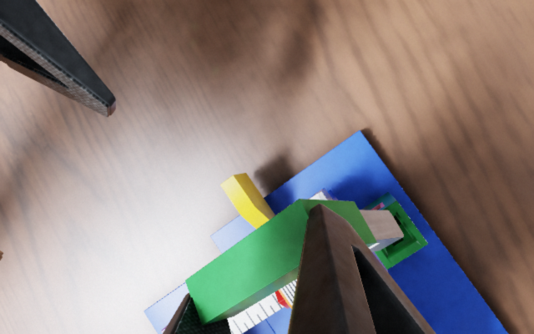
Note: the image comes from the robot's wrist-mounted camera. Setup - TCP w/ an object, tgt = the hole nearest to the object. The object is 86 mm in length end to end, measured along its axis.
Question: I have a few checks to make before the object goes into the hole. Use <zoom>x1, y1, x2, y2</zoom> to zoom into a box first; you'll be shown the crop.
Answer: <zoom>340, 150, 460, 270</zoom>
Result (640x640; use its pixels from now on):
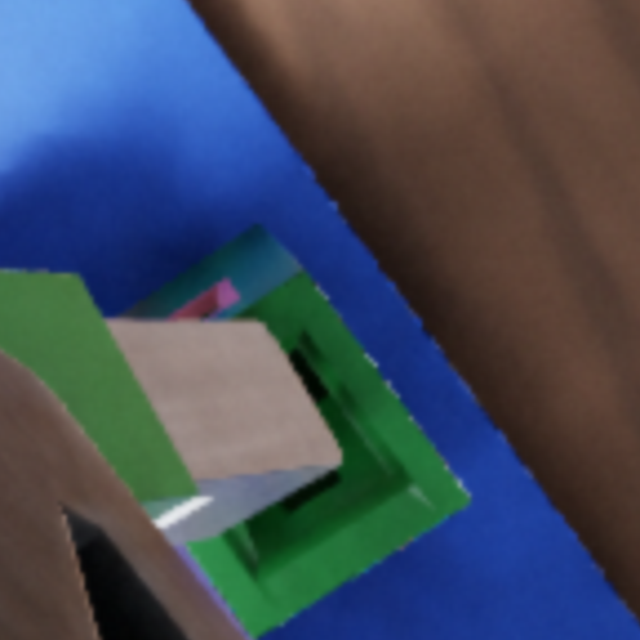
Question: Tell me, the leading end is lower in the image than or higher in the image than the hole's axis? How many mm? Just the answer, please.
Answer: higher, 4 mm
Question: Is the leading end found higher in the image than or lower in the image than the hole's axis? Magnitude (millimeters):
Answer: higher, 4 mm
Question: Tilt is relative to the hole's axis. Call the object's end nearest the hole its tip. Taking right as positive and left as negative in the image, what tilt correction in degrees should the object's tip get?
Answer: -25.5°
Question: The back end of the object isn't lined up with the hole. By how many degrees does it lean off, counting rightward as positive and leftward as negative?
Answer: -25.5°
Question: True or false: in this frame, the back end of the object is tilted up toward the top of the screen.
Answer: True
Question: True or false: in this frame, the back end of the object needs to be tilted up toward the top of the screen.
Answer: False
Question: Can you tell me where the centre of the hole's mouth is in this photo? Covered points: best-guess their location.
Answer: (279, 456)
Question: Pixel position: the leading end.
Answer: (260, 427)
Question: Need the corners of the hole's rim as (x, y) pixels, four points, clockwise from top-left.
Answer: (153, 431), (301, 334), (407, 481), (257, 577)
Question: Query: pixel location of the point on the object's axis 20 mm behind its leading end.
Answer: (171, 435)
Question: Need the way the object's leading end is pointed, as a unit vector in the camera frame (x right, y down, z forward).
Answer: [0.60, 0.09, 0.80]
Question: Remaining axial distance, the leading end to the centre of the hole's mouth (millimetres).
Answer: Hard to tell from nearly end-on: roughly 5 to 28 mm. A side view would help.
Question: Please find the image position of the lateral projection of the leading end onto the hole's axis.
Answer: (287, 473)
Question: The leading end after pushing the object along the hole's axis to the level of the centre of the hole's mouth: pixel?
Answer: (252, 411)
